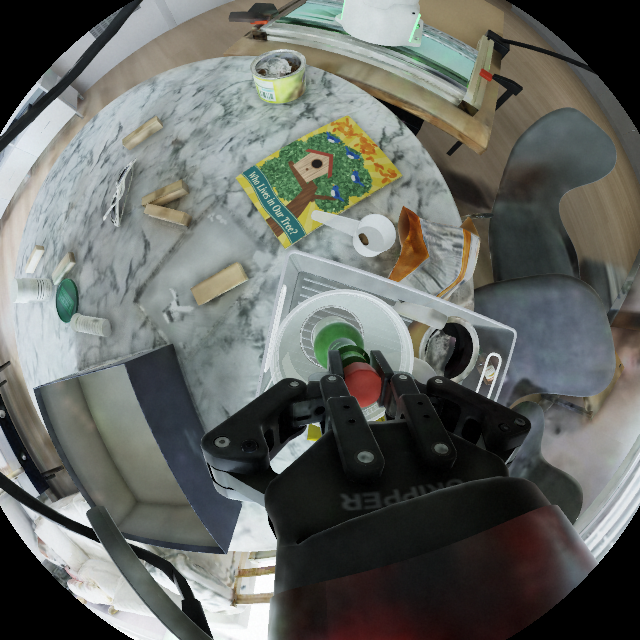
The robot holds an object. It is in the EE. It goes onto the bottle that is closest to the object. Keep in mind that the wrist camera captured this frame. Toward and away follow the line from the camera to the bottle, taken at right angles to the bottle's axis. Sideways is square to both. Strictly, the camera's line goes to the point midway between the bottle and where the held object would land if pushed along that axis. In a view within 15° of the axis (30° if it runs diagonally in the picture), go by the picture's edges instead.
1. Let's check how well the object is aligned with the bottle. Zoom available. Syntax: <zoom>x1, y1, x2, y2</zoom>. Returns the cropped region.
<zoom>290, 320, 390, 420</zoom>
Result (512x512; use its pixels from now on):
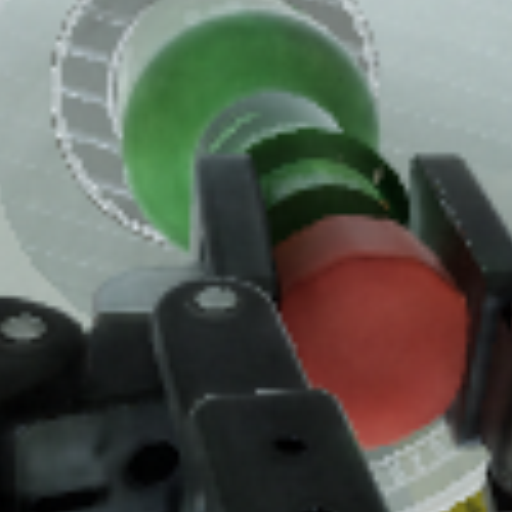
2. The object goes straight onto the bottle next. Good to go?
No. Tilt the object's back end 3° to the near side, pivoting on its leading end. Move the object 5.1 mm to the near side. Then guide it straight on.
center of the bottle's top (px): x=325, y=268
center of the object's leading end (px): x=347, y=309
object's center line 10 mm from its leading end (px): x=363, y=340
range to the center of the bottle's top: 15.6 cm
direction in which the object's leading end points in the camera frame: [-0.04, -0.13, 0.99]
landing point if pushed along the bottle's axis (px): x=344, y=303
